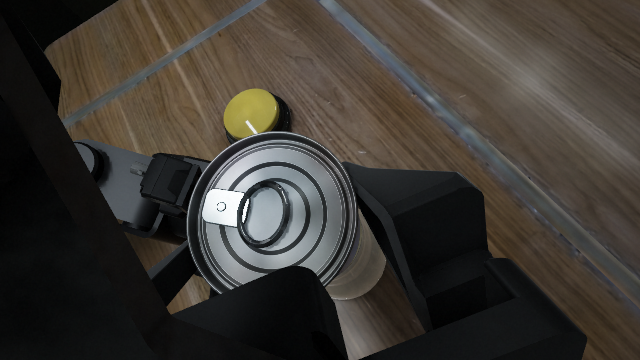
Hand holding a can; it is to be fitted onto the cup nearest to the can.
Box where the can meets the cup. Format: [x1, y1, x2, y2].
[220, 130, 390, 300]
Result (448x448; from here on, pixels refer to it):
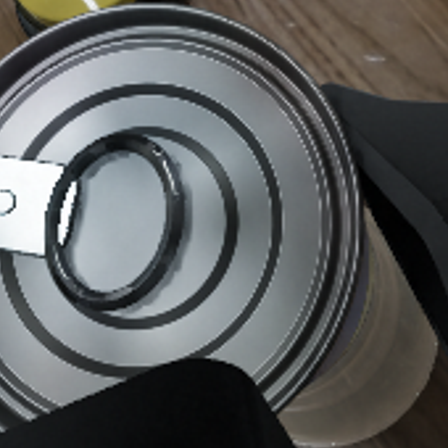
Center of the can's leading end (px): [253, 269]
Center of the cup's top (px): [266, 279]
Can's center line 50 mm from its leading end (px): [210, 253]
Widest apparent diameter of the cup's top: 218 px
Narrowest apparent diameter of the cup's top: 207 px
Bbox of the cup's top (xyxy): [163, 176, 374, 392]
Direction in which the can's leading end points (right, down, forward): [0.16, 0.24, 0.96]
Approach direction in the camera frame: [0.21, 0.34, 0.92]
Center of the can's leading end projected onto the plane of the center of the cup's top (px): [258, 273]
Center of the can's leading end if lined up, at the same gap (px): [261, 275]

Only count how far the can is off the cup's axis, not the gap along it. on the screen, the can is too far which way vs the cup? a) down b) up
b

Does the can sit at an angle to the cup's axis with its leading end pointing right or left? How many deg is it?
Left, 3°

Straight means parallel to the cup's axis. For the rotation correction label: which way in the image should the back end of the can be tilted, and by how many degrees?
Left, 3°

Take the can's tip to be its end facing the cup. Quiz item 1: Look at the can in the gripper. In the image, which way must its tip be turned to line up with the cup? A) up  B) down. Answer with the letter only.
B
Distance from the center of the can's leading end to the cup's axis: 2.8 mm
